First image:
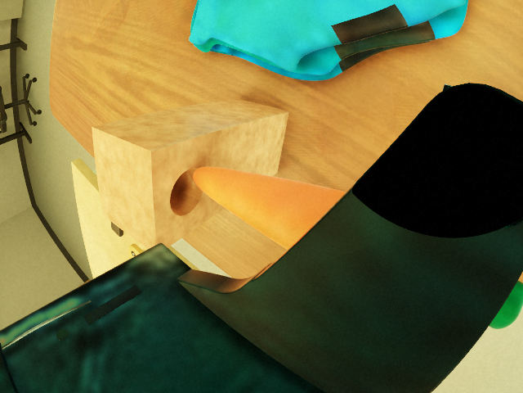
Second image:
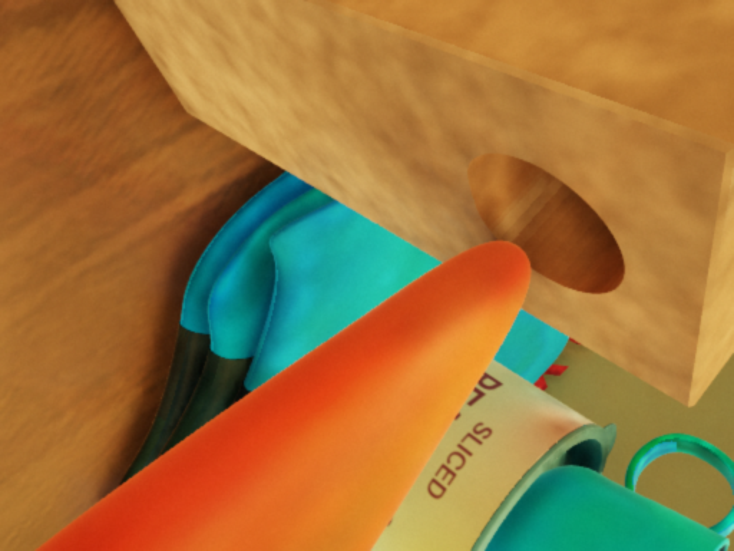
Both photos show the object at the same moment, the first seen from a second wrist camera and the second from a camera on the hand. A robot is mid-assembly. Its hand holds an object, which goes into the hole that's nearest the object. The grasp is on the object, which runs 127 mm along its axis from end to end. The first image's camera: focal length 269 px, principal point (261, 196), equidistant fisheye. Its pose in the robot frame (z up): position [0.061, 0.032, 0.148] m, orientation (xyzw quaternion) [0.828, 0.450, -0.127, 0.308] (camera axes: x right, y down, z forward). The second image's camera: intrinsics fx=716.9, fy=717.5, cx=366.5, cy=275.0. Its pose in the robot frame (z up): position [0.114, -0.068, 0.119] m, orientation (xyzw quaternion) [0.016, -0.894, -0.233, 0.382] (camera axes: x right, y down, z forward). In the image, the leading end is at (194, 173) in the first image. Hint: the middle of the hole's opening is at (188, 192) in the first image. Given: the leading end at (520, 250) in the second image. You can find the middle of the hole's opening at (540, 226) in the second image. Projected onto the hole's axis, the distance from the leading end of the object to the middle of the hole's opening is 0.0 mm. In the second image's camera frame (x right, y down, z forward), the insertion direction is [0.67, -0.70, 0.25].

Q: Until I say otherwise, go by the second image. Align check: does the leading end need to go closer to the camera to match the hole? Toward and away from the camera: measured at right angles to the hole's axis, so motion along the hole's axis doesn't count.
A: Yes

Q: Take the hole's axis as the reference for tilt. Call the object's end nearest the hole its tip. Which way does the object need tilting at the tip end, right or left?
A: Left

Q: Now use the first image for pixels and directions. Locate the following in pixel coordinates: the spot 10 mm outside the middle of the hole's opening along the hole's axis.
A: (208, 202)

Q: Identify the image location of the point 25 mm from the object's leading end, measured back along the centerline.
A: (253, 198)

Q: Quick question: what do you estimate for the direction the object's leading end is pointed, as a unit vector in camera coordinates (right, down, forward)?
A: [-0.88, -0.36, 0.31]

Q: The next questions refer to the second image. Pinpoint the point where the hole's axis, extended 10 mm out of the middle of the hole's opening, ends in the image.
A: (477, 297)

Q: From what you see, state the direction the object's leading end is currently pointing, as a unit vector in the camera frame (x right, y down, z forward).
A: [0.71, -0.67, 0.24]

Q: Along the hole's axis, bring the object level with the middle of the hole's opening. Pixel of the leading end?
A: (520, 250)

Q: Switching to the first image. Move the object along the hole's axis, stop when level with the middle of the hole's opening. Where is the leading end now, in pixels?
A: (194, 173)

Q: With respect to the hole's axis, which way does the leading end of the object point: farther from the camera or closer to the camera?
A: Closer

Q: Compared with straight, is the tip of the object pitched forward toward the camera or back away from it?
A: The tip is pitched forward toward the camera.
